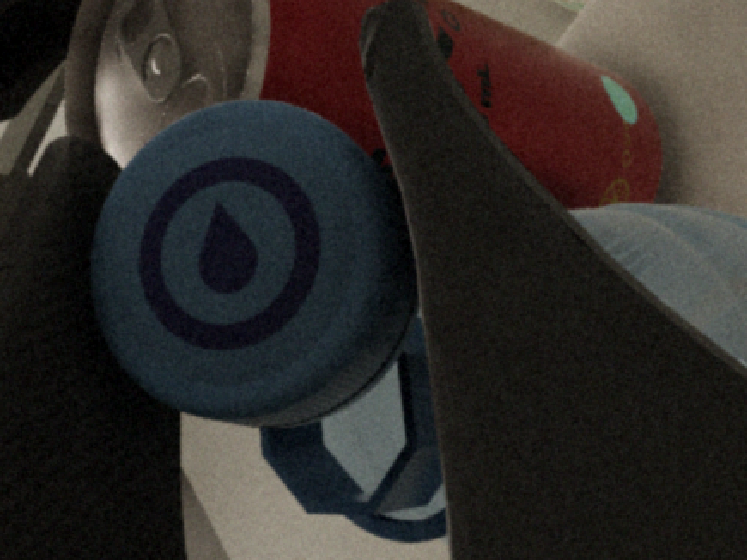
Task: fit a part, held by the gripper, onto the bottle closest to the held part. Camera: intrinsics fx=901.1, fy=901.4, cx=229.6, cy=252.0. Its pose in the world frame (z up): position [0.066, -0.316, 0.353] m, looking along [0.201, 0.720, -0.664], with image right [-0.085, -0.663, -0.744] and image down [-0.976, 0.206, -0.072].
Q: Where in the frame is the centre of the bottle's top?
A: (328, 408)

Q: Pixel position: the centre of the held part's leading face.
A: (275, 276)

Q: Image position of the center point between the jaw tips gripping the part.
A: (255, 153)

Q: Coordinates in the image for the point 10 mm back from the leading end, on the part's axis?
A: (239, 258)

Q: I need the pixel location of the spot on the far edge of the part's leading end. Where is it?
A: (145, 273)

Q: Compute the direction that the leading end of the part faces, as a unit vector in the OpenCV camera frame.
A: [0.39, 0.20, 0.90]

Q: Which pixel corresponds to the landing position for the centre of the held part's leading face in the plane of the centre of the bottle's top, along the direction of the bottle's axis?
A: (350, 282)

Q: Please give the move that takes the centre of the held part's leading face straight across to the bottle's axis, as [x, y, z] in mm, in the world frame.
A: [-13.8, 5.3, 0.0]

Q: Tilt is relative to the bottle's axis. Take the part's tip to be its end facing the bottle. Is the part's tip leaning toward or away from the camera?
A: It's leaning away from the camera.

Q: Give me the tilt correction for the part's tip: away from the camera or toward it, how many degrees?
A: Toward the camera, 25°

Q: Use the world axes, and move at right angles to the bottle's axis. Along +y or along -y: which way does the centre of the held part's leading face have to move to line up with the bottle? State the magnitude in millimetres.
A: +y, 5.3 mm

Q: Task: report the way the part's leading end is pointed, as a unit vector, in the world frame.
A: [-0.04, 0.43, -0.90]

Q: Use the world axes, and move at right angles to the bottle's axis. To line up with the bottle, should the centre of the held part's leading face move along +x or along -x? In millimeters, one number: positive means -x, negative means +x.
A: 13.8

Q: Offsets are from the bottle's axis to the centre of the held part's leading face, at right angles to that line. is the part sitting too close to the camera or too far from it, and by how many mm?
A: too close to the camera, 3.4 mm

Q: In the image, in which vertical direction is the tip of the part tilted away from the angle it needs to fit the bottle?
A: Down

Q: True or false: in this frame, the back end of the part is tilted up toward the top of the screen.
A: True
